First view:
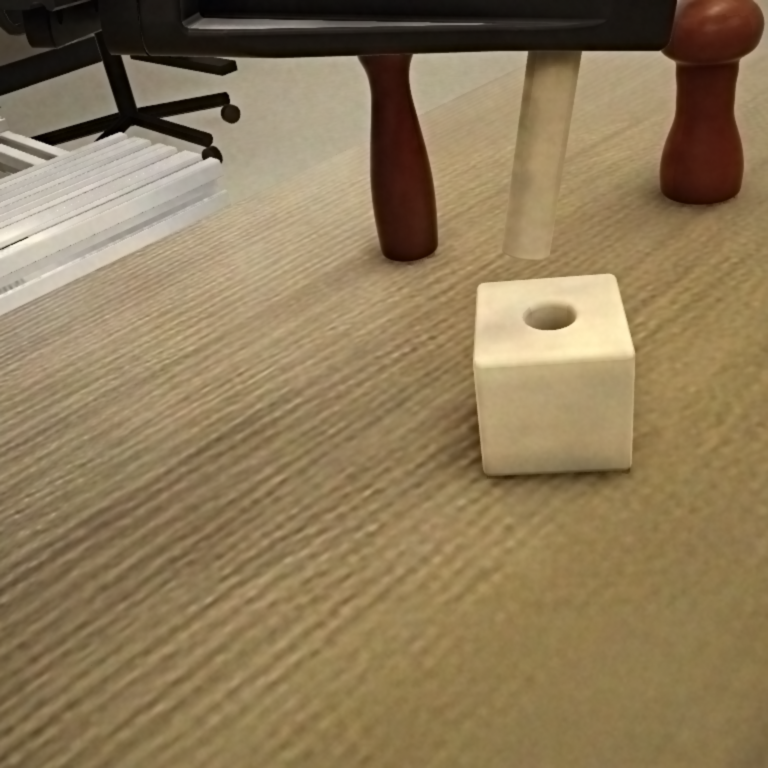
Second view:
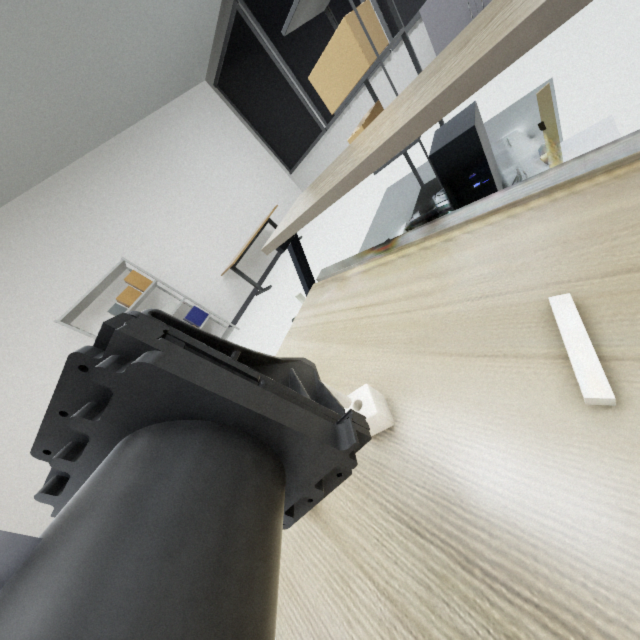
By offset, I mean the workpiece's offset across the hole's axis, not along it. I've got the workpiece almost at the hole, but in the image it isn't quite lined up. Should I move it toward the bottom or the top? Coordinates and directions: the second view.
top
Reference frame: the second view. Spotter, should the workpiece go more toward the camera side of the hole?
No
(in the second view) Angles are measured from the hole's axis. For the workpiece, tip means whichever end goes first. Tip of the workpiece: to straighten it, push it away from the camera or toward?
Away
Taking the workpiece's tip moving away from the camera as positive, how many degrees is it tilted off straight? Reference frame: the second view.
-14.2°
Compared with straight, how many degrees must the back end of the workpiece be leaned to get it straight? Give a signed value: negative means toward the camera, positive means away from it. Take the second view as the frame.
-14.2°
